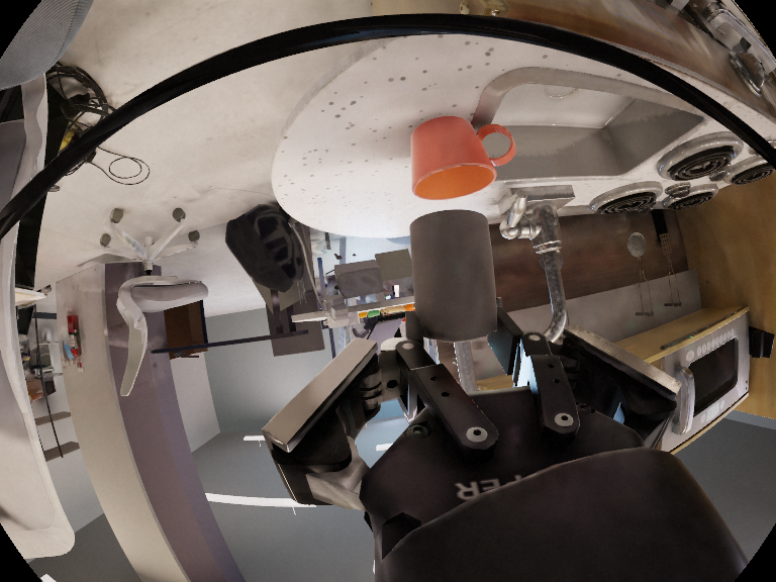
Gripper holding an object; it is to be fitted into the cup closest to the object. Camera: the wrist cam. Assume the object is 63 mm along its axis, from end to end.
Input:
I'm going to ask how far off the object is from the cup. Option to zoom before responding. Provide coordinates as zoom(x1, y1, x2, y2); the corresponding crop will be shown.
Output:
zoom(200, 0, 610, 410)
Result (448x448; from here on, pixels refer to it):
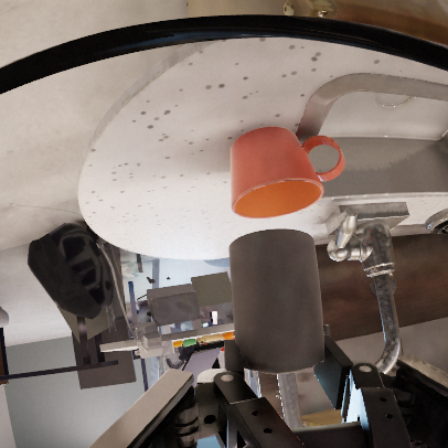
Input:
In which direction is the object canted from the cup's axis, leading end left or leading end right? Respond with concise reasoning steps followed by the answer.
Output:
Leading end at [271, 244]
50 mm back along its center line: [280, 345]
If it were straight, that would be at [290, 343]
The difference has a component of 9.4 px left
At about 2.07 px/mm, that's 9.4 / 2.07 = 4.5 mm
Its tail end leans asin(4.5 / 50) = 5° that way, so its leading end points right
=> right
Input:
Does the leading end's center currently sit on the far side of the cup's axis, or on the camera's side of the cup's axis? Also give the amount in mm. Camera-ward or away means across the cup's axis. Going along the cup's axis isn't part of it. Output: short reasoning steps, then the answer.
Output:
Leading end at [271, 244], cup at [278, 201]
Gap along the axis ≈ 34.1 mm
Pushed straight in, it lands at [257, 184]
Its miss has a component of 21.3 px towards the camera
Scale that way ≈ 0.69 px/mm
Offset = 21.3 / 0.69 = 30.9 mm
=> camera's side, 30.9 mm
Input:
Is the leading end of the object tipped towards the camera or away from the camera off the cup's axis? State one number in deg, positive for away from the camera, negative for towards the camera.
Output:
5
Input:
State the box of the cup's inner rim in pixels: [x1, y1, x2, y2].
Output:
[235, 181, 320, 217]
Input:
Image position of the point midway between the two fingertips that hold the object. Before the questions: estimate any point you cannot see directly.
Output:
[276, 351]
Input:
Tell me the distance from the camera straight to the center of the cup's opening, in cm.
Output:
21.2 cm
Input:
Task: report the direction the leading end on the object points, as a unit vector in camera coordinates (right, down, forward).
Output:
[-0.05, -0.99, 0.14]
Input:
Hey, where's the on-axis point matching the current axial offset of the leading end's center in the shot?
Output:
[290, 254]
